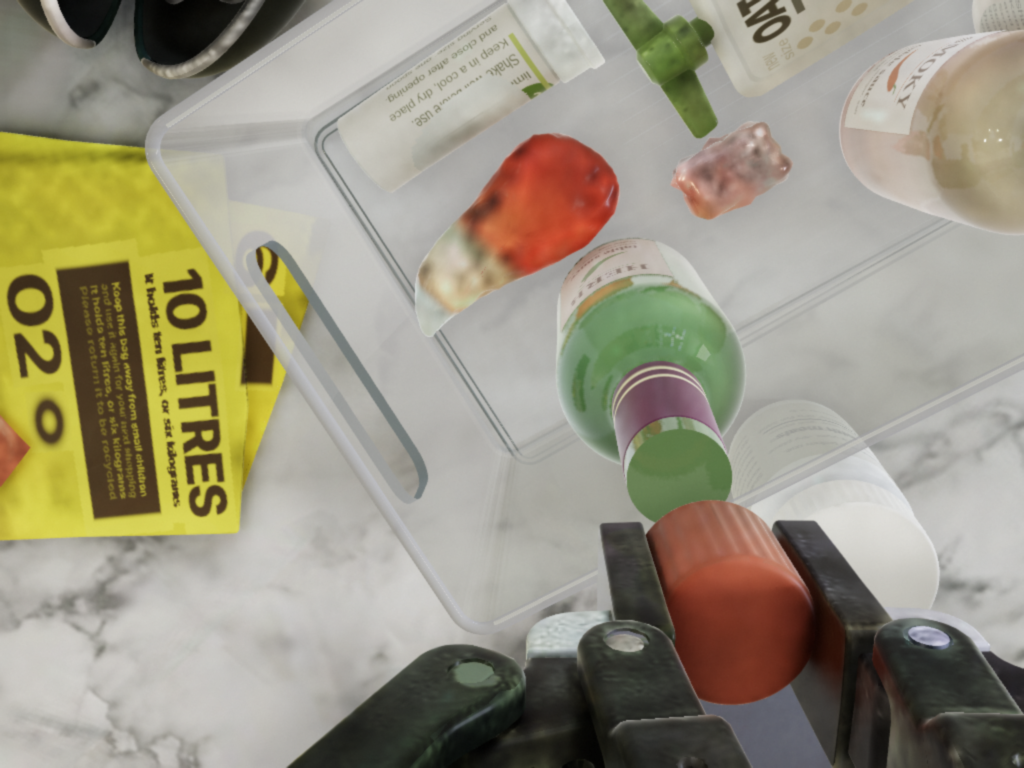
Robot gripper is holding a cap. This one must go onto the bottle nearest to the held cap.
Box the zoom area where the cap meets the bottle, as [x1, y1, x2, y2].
[570, 380, 870, 680]
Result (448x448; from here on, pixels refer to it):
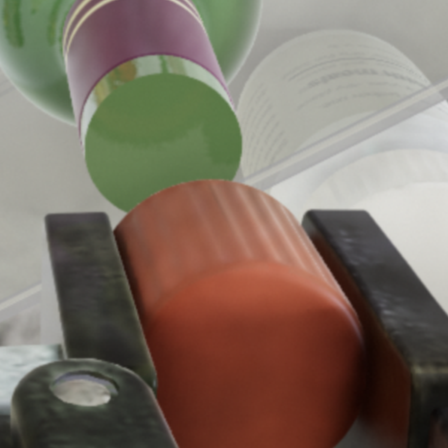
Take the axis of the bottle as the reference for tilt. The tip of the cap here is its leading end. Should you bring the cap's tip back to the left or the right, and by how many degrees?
The right, 3°
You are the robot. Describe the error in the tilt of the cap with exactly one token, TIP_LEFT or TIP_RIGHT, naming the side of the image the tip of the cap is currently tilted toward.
TIP_LEFT
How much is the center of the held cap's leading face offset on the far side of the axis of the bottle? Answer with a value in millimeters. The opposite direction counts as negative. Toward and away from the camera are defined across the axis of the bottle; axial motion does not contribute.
2
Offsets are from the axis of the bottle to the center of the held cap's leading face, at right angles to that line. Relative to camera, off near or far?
Far
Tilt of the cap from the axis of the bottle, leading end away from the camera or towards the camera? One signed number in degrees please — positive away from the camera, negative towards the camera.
0
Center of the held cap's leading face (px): (205, 281)
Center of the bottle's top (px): (163, 147)
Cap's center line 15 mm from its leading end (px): (233, 347)
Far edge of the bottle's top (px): (183, 218)
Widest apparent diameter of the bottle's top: 160 px
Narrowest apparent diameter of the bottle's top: 147 px
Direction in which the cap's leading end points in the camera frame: [0.00, -0.26, 0.97]
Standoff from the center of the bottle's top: 36 mm
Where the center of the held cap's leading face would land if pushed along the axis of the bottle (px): (170, 159)
